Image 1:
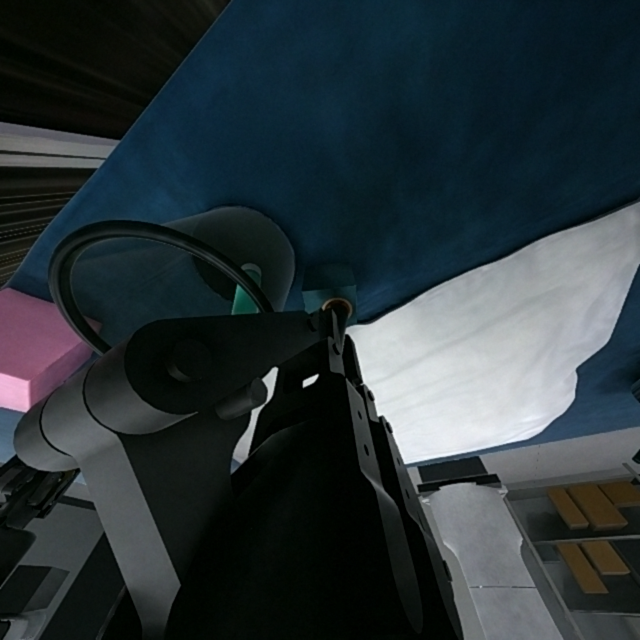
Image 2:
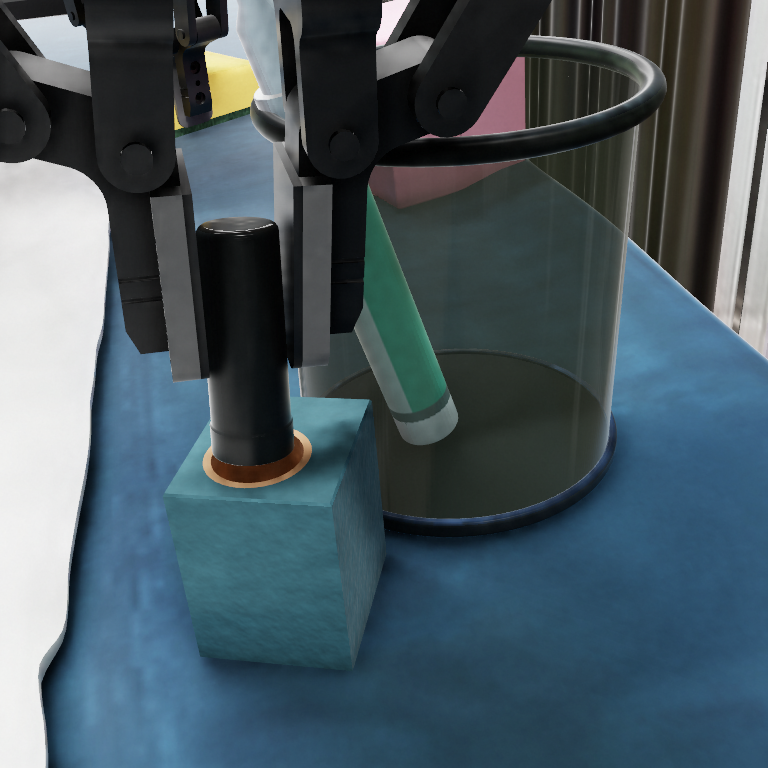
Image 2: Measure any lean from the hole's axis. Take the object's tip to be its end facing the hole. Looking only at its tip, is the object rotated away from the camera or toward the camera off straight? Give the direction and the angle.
Toward the camera, 9°
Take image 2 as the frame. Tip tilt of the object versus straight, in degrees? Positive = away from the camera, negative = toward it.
-9°
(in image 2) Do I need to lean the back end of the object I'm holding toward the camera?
Yes.
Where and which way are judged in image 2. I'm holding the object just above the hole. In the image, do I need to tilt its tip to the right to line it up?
Yes
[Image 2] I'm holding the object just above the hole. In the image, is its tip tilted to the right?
No
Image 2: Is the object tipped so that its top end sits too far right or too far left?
right
